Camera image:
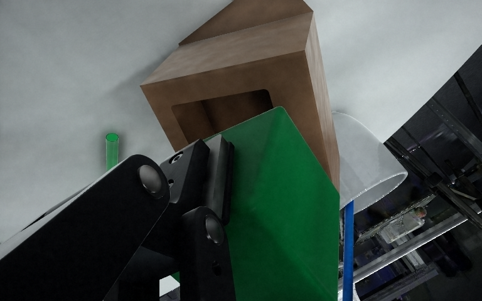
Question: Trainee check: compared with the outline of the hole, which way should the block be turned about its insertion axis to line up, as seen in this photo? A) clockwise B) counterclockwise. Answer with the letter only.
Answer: A

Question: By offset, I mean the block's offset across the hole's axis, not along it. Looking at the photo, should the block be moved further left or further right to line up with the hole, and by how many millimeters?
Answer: Further left, 17.0 mm

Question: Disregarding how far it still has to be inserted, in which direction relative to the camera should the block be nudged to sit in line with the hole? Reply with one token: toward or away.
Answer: away

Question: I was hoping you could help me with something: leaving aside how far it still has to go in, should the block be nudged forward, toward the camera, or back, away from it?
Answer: back
